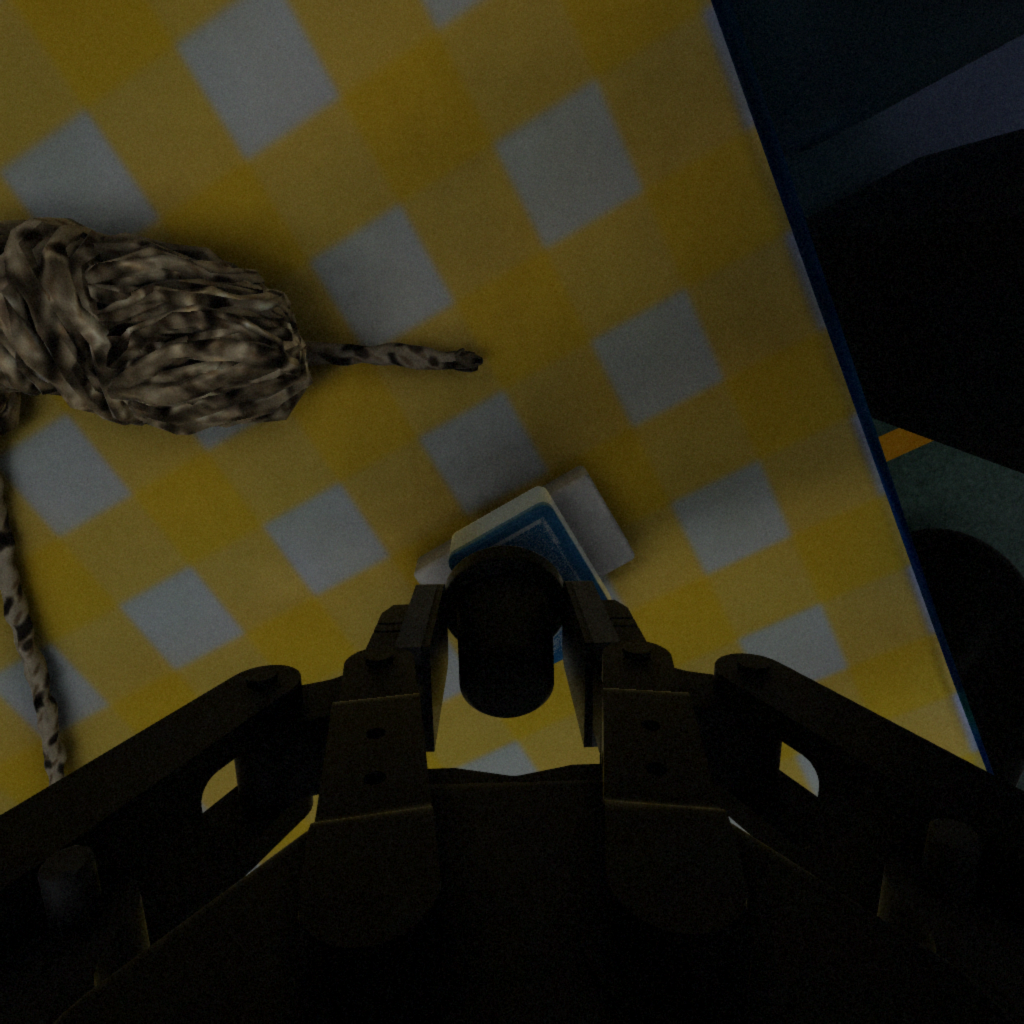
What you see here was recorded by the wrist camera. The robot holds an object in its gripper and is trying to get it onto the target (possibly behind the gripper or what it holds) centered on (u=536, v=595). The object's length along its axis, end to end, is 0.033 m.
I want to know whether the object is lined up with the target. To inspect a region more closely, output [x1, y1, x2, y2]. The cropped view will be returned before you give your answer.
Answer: [310, 350, 740, 780]
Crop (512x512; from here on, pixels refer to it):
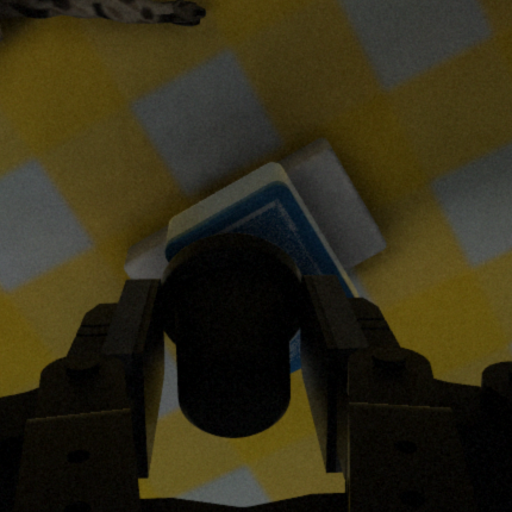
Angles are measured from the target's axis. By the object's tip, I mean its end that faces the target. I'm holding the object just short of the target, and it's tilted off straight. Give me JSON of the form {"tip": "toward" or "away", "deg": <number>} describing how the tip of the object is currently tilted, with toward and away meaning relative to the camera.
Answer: {"tip": "toward", "deg": 9.9}
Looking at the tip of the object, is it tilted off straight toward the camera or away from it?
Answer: Toward
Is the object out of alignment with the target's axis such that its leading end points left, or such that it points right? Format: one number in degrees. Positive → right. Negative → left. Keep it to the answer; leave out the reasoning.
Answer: 1.3
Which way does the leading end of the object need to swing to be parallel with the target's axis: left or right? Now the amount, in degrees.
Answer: 1.3 degrees left
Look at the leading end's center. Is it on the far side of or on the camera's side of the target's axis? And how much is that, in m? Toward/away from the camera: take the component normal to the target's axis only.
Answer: 0.0038 m to the camera's side
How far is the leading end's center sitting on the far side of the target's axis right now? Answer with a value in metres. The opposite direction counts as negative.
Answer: -0.0038
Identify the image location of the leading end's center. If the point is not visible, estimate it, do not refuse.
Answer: [231, 290]
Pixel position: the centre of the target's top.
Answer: [269, 292]
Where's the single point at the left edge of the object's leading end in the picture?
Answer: [160, 296]
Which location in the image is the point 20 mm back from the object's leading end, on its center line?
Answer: [233, 353]
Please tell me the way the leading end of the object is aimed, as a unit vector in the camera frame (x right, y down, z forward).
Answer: [-0.03, -0.50, 0.86]
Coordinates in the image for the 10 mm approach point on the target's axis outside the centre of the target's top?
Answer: [273, 314]
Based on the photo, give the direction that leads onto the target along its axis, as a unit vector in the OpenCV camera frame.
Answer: [-0.04, -0.34, 0.94]
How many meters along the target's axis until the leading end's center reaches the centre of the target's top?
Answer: 0.0045 m
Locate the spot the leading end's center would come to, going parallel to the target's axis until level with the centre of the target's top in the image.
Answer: [231, 280]
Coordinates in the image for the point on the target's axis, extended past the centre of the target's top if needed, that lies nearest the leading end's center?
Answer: [271, 301]
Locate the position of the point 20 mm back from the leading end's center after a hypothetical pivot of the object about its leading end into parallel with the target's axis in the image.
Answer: [234, 338]
